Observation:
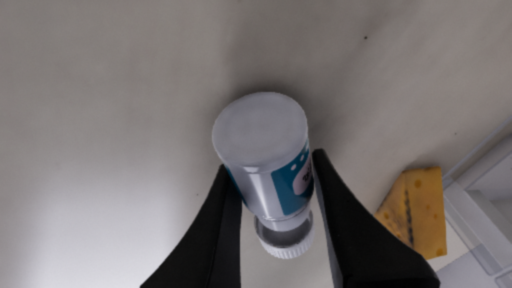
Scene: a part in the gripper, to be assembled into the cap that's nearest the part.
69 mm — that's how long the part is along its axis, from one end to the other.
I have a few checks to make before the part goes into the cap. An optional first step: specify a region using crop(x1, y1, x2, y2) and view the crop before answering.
crop(220, 88, 420, 288)
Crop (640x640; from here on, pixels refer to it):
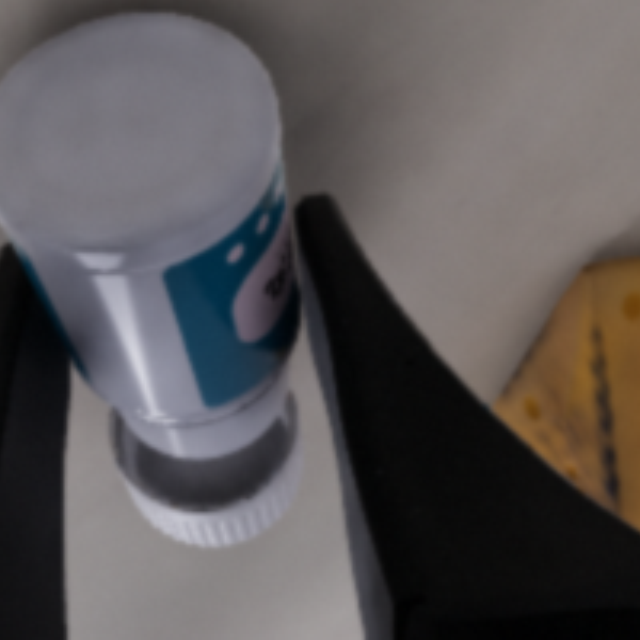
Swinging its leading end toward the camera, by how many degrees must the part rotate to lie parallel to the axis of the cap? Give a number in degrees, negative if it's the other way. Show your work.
If it were straight, the part would be seen about 29° from end-on
It's seen about 28° from end-on
Its back end leans 29 - 28 = 1° toward the camera, so its leading end points away from the camera
=> +1
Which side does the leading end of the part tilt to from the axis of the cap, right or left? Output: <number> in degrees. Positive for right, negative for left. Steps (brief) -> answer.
Leading end at x=200, y=373
50 mm back along its center line: x=146, y=202
If it were straight, that would be at x=148, y=196
The difference has a component of 3.8 px left
At about 7.46 px/mm, that's 3.8 / 7.46 = 0.5 mm
Its back end leans asin(0.5 / 50) = 1° that way, so its leading end points right
=> +1
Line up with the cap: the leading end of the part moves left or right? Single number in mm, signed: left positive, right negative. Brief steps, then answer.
Leading end at x=200, y=373, cap at x=201, y=418
Gap along the axis ≈ 17.0 mm
Pushed straight in, it lands at x=212, y=416
Its miss has a component of 11.7 px right
Scale that way ≈ 5.36 px/mm
Offset = 11.7 / 5.36 = 2.2 mm
=> +2.2
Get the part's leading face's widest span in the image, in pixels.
178 px
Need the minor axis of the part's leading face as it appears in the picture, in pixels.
161 px
